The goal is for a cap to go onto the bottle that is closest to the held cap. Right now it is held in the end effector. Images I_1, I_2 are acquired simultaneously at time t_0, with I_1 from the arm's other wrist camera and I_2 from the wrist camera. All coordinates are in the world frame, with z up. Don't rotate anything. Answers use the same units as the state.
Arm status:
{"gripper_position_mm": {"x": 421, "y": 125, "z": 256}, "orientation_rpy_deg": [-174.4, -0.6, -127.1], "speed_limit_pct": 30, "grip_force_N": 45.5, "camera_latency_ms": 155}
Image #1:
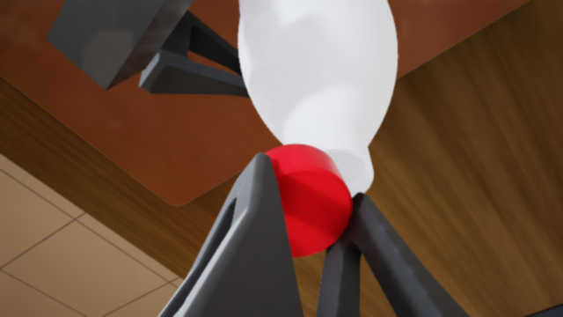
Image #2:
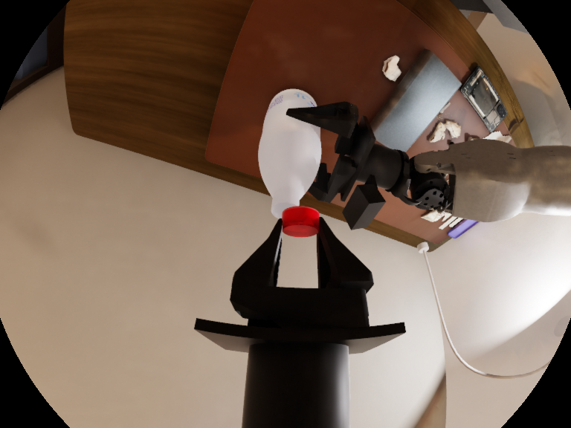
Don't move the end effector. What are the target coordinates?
{"x": 421, "y": 125, "z": 256}
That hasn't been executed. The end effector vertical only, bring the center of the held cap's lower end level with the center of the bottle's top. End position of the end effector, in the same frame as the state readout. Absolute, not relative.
{"x": 421, "y": 125, "z": 249}
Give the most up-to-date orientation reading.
[-174.4, -0.6, -127.1]
